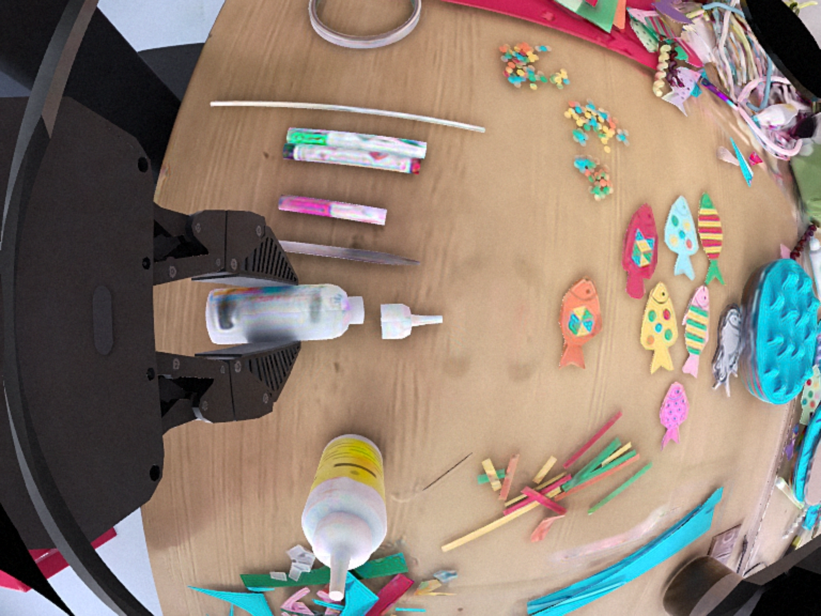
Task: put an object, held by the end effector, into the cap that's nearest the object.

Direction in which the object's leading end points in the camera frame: [0.96, -0.04, 0.27]
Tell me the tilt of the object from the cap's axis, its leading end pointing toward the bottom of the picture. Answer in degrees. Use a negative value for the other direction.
-1
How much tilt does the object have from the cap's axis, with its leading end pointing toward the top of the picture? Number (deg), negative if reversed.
1
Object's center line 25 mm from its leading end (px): (318, 311)
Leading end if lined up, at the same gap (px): (362, 322)
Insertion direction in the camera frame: [0.99, -0.04, 0.10]
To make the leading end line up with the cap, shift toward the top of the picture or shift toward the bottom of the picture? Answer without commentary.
Down
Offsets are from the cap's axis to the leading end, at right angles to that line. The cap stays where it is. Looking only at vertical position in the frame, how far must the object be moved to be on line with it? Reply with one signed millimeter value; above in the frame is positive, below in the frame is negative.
-7.2 mm
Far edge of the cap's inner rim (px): (381, 321)
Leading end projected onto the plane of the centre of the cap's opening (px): (381, 309)
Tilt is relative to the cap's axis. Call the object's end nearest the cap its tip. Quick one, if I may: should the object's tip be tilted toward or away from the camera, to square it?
Toward
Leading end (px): (361, 309)
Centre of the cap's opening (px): (381, 321)
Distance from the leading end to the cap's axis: 7.2 mm
